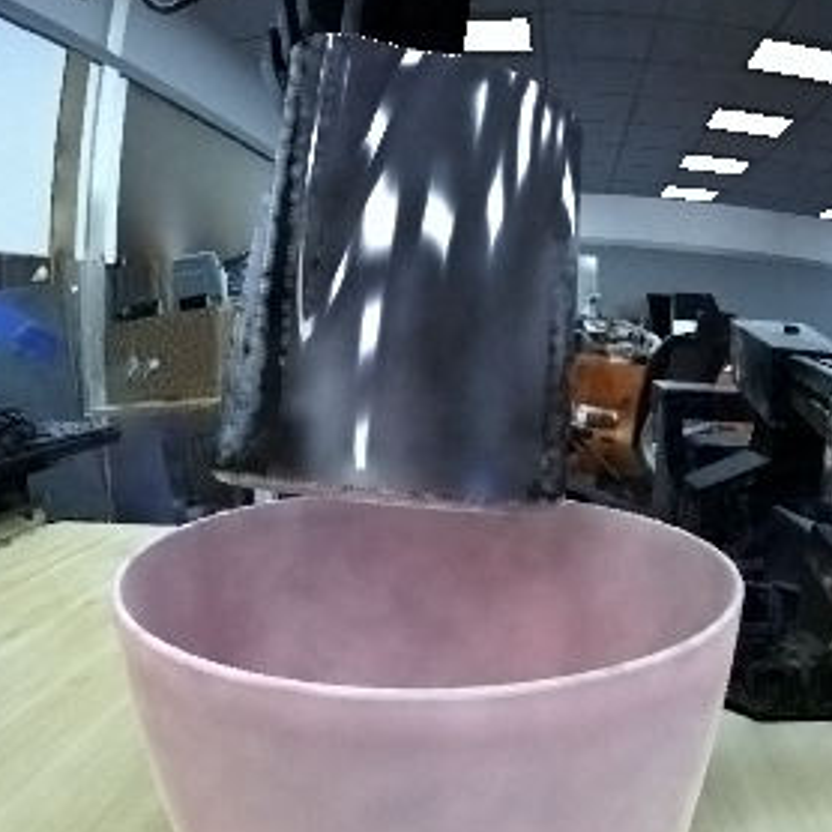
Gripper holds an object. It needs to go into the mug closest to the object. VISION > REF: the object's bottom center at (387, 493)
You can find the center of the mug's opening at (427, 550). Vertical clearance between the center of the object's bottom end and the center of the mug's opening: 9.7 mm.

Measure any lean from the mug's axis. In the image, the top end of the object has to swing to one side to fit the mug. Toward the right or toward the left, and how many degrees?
Toward the left, 6°
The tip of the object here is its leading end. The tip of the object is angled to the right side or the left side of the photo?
It is angled to the left side.
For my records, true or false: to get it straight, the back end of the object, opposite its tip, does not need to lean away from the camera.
True
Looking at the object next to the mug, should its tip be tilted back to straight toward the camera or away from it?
Its tip should be tilted back away from the camera.
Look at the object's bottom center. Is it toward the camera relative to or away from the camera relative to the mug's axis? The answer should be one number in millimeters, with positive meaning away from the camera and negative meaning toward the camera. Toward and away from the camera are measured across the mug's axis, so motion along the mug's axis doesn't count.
11
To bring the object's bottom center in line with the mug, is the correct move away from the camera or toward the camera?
Toward
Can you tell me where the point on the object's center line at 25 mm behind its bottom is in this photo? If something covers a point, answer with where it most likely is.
(400, 377)
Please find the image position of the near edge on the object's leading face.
(384, 505)
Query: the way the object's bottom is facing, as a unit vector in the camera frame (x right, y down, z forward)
[-0.11, 0.98, 0.13]
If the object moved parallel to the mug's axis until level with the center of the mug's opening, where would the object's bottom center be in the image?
(388, 536)
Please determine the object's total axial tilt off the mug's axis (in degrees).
11
